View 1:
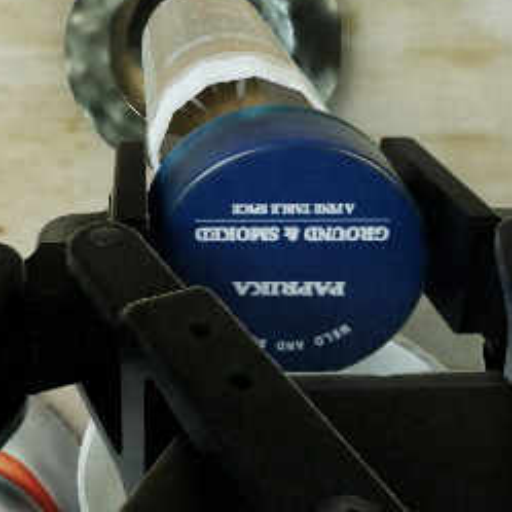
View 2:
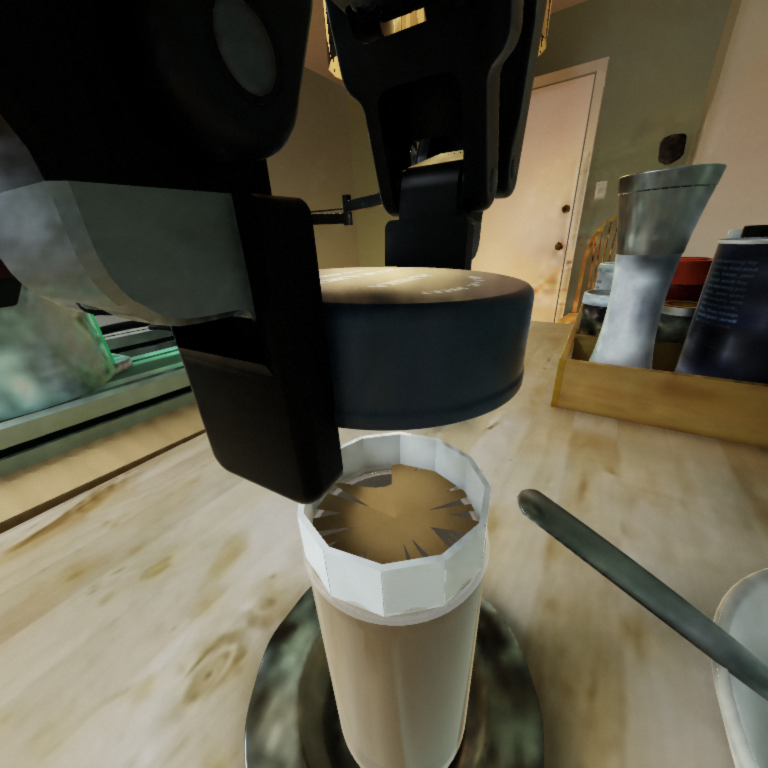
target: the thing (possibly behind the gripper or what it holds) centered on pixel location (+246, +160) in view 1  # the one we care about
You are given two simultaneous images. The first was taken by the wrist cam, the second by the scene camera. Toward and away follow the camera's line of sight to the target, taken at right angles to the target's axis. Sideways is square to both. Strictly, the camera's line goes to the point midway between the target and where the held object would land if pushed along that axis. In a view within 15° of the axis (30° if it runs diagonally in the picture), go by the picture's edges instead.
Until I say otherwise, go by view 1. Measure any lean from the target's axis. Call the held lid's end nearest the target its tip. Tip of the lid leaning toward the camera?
Yes

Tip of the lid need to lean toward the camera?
No
